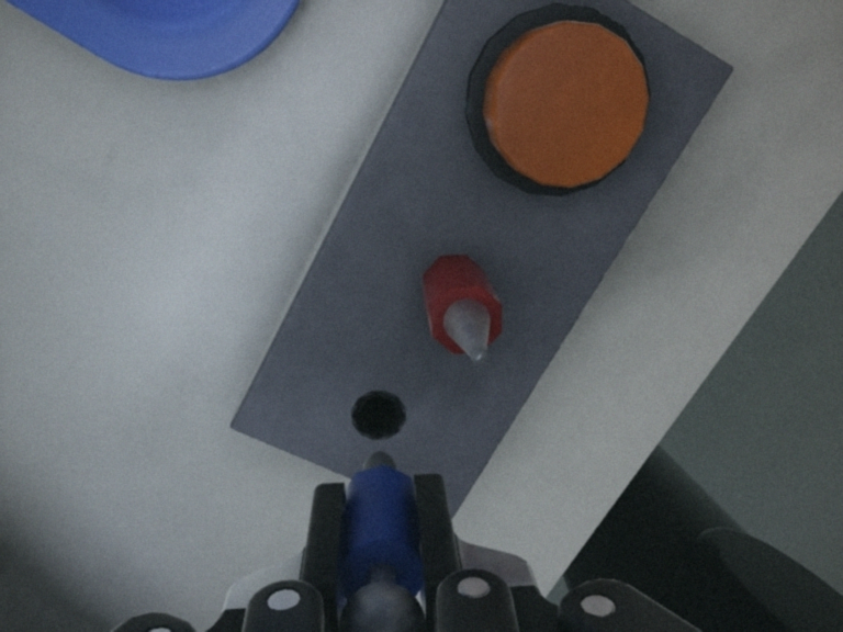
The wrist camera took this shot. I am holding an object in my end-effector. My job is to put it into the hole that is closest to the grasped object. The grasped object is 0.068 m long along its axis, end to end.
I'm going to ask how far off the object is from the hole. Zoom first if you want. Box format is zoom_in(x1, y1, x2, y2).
zoom_in(310, 340, 530, 560)
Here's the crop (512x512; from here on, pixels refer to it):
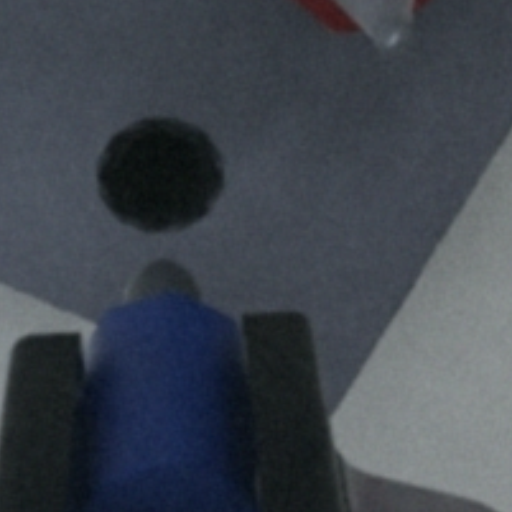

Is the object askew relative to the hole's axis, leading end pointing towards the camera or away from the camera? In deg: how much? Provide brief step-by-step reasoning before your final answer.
If it were straight, the object would be seen about 30° from end-on
It's seen about 28° from end-on
Its back end leans 30 - 28 = 2° towards the camera, so its leading end points away from the camera
Final answer: away, 2°

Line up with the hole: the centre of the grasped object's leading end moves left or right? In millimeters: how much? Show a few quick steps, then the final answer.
Leading end at (163, 279), hole at (160, 176)
Gap along the axis ≈ 23.7 mm
Pushed straight in, it lands at (160, 176)
Its miss has a component of 0.4 px left
Scale that way ≈ 8.45 px/mm
Offset = 0.4 / 8.45 = 0.0 mm
Final answer: 0.0 mm

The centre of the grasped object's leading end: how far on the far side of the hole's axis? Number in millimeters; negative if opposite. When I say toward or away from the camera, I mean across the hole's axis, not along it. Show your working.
Leading end at (163, 279), hole at (160, 176)
Gap along the axis ≈ 23.7 mm
Pushed straight in, it lands at (160, 176)
Its miss has a component of 0.7 px away from the camera
Scale that way ≈ 7.62 px/mm
Offset = 0.7 / 7.62 = 0.1 mm
Final answer: +0.1

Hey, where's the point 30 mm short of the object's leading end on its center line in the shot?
(165, 440)

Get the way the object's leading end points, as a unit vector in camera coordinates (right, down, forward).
[-0.06, -0.30, 0.95]

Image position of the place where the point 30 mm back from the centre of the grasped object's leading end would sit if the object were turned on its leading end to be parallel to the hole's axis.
(168, 450)
